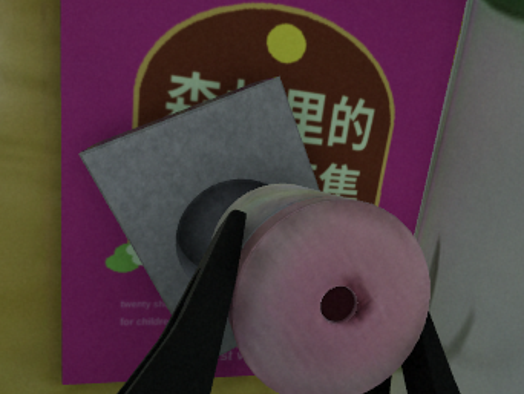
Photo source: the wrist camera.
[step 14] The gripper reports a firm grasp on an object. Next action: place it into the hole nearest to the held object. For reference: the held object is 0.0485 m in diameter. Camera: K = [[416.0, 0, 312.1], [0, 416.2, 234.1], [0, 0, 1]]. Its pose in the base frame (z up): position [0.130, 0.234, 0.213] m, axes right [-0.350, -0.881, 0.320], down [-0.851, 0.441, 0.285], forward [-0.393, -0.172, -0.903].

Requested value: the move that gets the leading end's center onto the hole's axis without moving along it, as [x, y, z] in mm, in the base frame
[1.5, 9.8, 0.0]
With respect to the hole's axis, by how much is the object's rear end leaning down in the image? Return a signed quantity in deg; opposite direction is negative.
-7
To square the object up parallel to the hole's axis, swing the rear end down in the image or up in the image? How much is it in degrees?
7° down
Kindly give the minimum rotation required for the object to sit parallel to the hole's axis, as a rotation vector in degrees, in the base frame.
[-2, -7, 0]
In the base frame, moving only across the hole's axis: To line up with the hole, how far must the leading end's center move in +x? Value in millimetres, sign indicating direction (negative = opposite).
1.5
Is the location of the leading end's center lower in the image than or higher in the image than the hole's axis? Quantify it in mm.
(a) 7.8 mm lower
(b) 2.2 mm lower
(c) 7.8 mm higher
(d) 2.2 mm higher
d
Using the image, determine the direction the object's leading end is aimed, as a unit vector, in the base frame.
[-0.13, 0.03, -0.99]
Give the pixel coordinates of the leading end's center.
(281, 254)
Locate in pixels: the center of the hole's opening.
(241, 241)
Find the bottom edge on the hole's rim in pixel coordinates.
(244, 297)
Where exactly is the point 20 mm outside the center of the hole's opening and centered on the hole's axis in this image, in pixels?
(250, 258)
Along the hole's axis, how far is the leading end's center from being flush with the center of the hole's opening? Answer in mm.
25.3 mm
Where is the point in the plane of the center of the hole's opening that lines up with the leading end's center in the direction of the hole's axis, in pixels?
(265, 233)
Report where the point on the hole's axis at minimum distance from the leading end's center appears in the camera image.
(253, 263)
